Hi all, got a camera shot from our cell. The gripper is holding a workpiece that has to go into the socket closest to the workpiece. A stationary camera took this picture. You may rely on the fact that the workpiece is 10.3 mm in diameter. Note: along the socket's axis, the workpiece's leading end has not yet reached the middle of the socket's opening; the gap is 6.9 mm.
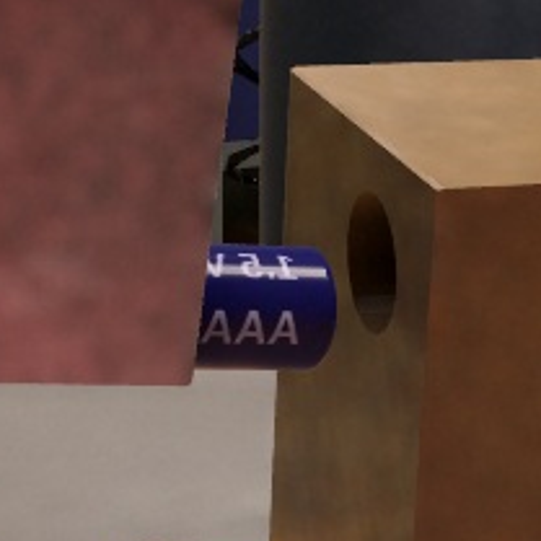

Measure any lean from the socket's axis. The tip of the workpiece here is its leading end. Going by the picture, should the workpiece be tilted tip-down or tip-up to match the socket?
tip-up
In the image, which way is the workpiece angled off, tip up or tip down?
Tip down
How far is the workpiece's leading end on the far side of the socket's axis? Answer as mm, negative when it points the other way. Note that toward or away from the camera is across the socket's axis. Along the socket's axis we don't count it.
-4.4
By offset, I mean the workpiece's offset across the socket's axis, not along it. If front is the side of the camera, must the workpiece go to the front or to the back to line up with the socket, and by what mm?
To the back, 4.4 mm.
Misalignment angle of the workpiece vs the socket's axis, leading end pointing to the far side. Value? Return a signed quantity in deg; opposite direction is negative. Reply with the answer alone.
+6.9
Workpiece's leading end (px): [314, 308]
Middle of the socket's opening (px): [370, 262]
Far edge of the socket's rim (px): [347, 265]
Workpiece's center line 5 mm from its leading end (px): [259, 307]
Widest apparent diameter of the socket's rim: 144 px
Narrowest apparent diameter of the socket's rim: 48 px
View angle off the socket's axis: 70.5°
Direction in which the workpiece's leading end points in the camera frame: [0.94, 0.06, 0.33]
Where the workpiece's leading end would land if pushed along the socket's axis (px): [391, 303]
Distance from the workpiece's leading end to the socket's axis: 5.7 mm
